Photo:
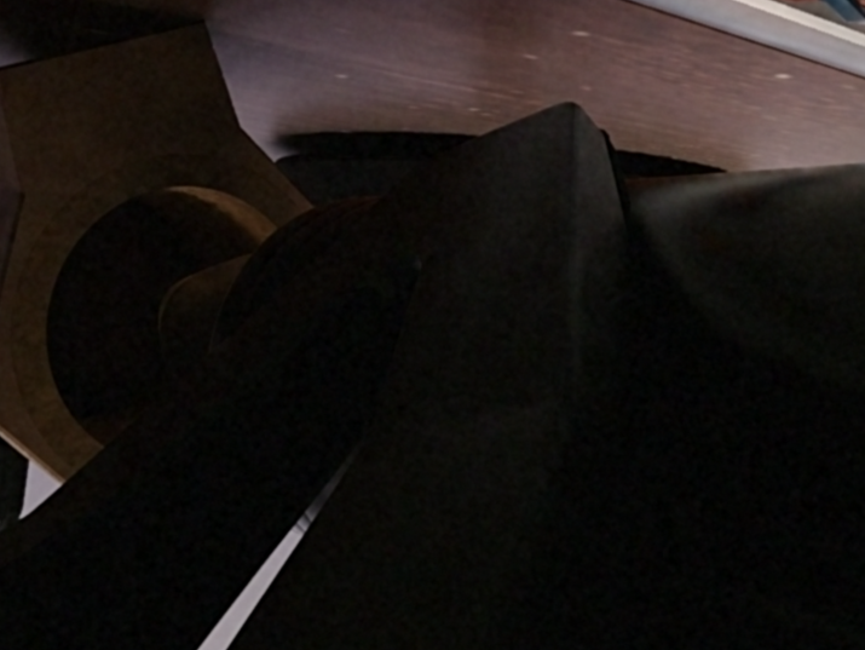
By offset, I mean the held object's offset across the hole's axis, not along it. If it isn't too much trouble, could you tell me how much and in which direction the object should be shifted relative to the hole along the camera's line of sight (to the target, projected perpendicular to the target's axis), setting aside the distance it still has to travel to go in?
3 mm toward the camera
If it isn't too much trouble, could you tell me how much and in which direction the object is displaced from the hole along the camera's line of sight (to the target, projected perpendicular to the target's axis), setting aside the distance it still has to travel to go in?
3 mm away from the camera
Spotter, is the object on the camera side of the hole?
No
